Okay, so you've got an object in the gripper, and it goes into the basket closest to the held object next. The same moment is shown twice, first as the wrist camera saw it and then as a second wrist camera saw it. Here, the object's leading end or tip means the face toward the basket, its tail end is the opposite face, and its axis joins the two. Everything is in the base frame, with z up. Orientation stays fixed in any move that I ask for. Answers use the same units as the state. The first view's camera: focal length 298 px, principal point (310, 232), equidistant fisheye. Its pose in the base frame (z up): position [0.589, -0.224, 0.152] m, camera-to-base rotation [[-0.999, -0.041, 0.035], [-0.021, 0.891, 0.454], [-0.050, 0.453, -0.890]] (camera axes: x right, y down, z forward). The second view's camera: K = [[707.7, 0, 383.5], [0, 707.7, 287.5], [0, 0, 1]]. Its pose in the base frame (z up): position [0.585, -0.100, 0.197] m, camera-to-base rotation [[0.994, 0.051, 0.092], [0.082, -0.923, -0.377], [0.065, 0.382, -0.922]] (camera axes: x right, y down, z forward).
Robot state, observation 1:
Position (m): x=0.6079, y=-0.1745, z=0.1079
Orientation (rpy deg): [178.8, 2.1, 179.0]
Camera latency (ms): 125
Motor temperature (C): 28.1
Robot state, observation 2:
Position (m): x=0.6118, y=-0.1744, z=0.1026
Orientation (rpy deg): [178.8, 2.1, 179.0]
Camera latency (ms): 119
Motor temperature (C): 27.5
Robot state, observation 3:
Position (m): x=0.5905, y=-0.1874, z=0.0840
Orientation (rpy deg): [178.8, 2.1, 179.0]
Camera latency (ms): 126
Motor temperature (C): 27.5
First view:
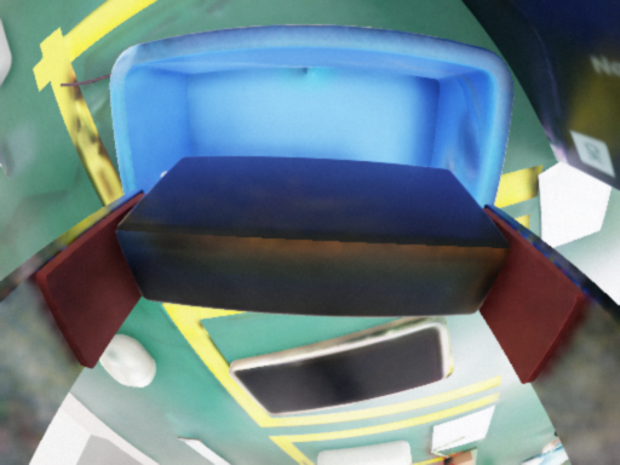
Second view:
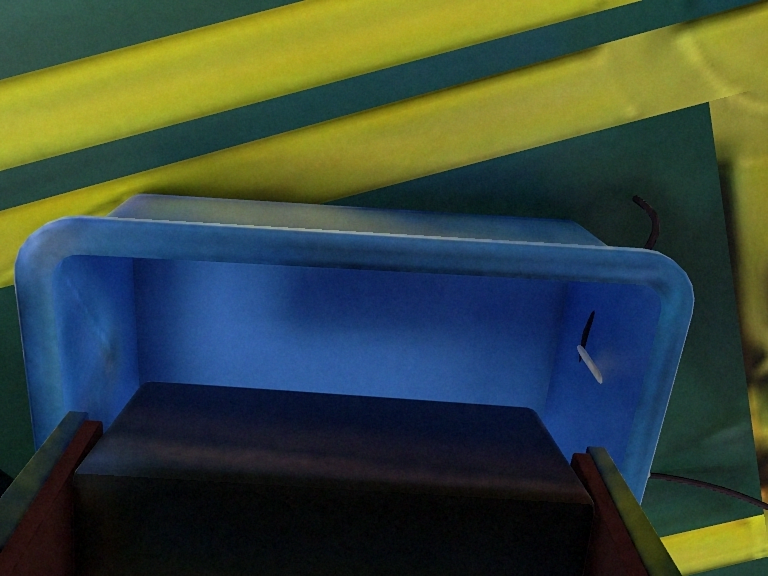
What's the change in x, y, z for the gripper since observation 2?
x=-0.0213, y=-0.0130, z=-0.0186
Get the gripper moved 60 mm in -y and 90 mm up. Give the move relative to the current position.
x=0.0000, y=-0.0600, z=0.0900
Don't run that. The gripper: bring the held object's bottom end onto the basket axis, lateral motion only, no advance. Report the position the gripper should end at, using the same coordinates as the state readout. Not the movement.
x=0.5951, y=-0.1910, z=0.0840
